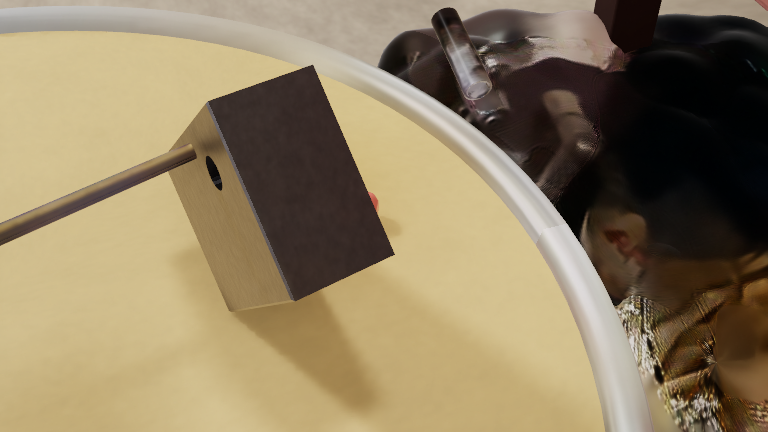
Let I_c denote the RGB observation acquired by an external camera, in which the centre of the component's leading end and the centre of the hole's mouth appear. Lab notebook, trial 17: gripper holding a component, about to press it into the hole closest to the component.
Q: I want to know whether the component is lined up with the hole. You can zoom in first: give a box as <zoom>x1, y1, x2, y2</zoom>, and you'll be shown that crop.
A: <zoom>90, 30, 290, 230</zoom>
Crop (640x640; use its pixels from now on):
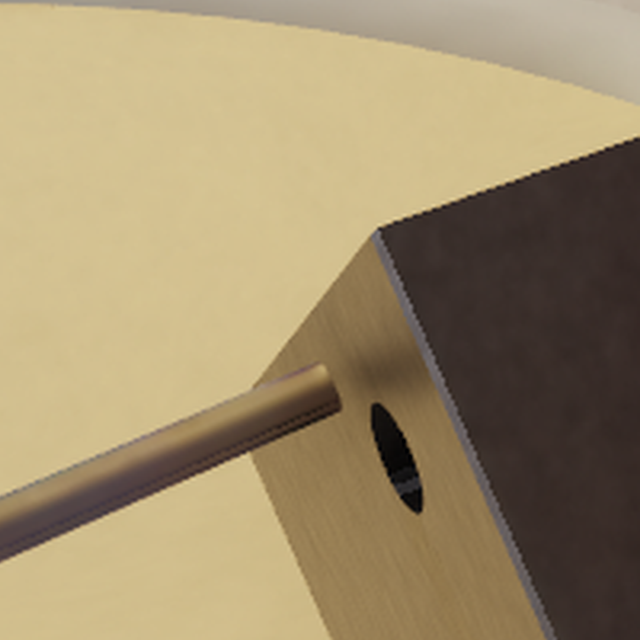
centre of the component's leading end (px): (329, 386)
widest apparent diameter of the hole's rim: 120 px
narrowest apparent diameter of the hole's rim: 31 px
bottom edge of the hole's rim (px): (419, 514)
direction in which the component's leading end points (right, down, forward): [0.83, -0.42, 0.37]
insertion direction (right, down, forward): [0.83, -0.37, 0.41]
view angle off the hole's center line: 75°
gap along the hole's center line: 2 mm
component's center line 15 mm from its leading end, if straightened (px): (133, 459)
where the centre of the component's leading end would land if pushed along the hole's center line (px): (348, 379)
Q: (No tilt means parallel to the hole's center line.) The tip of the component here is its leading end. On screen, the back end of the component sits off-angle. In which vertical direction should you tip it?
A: Up
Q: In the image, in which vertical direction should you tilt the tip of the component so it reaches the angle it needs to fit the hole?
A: Down
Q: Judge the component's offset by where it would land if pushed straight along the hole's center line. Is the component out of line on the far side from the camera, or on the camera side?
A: On the far side from the camera, 4 mm.
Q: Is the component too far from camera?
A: Yes
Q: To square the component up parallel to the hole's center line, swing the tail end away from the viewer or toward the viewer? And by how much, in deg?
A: toward, 2°
